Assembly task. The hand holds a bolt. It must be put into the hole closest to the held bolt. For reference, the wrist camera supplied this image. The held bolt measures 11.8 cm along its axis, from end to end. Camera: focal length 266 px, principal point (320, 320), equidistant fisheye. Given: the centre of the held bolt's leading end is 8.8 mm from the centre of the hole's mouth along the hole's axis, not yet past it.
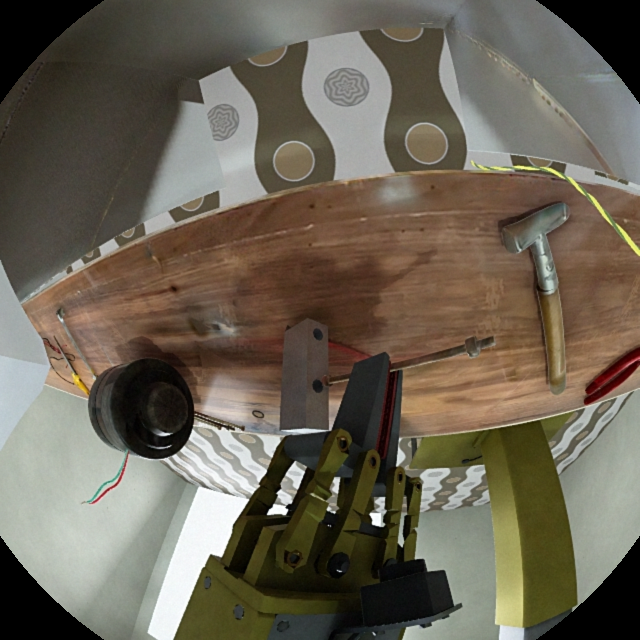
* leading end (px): (325, 381)
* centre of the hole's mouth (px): (317, 386)
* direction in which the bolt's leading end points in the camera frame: [-0.66, 0.29, 0.70]
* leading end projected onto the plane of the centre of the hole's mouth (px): (317, 383)
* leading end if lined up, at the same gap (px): (325, 383)

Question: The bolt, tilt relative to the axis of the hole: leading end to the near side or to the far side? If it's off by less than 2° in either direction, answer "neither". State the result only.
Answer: neither

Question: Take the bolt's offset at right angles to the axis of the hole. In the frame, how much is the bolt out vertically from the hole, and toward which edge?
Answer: 2 mm, toward the top edge

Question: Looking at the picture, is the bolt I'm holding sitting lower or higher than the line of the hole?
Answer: higher

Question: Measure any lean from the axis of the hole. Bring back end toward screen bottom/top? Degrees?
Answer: Toward screen top, 4°

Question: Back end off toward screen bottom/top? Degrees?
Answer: Toward screen bottom, 4°
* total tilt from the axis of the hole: 4°
